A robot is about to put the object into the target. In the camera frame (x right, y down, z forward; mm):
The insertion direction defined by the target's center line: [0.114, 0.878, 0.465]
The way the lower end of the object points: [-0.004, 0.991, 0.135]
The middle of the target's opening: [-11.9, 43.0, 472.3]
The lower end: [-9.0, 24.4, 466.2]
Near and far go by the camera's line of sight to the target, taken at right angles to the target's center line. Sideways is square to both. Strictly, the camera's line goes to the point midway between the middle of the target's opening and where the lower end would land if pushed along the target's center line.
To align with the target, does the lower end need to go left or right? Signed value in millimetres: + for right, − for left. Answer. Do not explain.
-5.3

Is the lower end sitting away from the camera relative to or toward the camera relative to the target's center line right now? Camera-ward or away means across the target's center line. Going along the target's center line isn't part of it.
Away

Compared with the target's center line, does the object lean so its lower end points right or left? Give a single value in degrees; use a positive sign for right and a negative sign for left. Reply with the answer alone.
-8.3

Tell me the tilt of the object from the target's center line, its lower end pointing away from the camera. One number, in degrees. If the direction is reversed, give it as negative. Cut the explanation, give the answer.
-19.6
